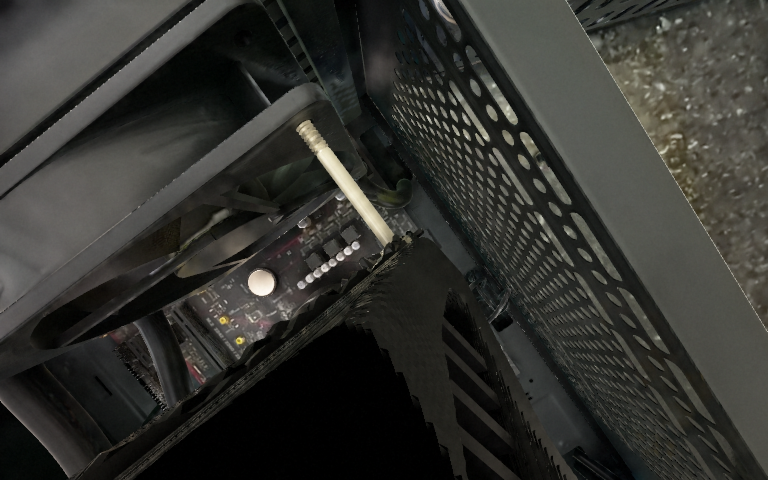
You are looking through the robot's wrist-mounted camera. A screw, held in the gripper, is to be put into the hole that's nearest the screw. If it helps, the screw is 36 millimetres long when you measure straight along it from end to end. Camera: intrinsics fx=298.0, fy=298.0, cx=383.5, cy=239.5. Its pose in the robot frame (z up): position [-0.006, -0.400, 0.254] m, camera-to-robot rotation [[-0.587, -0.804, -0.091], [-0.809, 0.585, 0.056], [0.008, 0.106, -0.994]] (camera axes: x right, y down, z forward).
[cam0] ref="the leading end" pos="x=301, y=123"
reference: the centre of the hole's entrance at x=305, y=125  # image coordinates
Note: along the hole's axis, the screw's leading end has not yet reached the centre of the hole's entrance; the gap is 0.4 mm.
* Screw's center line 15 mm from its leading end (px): x=348, y=185
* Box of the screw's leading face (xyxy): [294, 118, 309, 129]
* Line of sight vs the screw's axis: 70°
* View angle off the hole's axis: 70°
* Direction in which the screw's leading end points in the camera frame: [-0.60, -0.80, -0.10]
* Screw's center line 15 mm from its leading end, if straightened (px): x=347, y=186
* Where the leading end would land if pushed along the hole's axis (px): x=300, y=122
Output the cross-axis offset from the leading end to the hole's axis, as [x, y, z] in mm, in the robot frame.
[0.0, -0.2, -2.9]
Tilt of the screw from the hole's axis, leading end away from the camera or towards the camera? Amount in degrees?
1° towards
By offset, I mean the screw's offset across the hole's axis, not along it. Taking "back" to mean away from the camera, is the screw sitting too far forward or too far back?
too far forward
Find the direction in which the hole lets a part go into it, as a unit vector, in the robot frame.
[1.00, 0.00, 0.00]
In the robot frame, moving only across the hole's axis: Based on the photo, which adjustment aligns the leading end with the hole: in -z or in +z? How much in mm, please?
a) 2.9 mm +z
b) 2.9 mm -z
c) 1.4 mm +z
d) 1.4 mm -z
b
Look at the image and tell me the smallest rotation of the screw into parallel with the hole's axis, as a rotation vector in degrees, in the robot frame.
[0, 1, -1]
